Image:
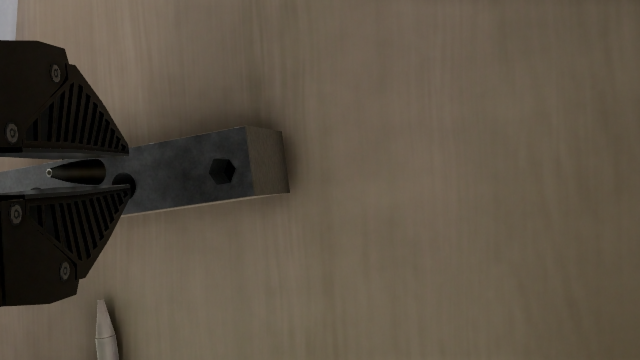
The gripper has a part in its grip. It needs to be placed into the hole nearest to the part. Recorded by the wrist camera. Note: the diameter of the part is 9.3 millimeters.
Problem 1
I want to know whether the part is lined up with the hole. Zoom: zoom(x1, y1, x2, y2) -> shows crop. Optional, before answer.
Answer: zoom(40, 110, 170, 240)
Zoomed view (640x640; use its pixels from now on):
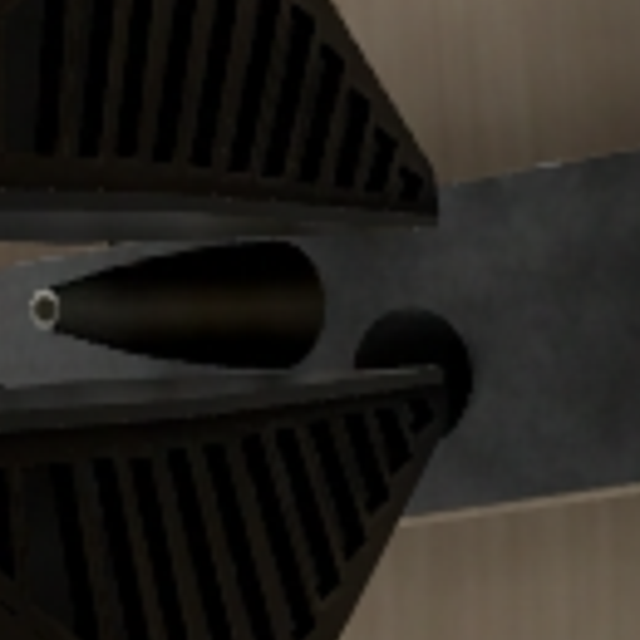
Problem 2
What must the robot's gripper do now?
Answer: Swing the part's back end 4.8 degrees nearer to the camera, pivoting on its leading end. Shift the part 5.6 mm toward the bottom of the picture. Then slide it straight in.
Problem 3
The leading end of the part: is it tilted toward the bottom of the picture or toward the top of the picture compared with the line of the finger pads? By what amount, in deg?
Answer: 0.5 degrees down
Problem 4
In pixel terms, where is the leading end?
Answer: (276, 305)
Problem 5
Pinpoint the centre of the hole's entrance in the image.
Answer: (411, 377)
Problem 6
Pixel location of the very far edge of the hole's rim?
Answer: (352, 378)
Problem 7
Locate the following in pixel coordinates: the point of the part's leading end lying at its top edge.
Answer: (274, 240)
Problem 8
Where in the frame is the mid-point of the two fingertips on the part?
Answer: (250, 306)
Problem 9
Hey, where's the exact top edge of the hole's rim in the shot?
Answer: (409, 306)
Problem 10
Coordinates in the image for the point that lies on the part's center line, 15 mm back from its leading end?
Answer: (107, 308)
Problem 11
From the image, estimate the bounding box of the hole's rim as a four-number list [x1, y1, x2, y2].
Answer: [352, 306, 471, 448]
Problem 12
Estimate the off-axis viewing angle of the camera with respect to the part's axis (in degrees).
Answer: 44.6
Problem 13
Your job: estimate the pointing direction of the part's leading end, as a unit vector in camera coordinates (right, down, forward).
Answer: [0.40, -0.03, 0.92]
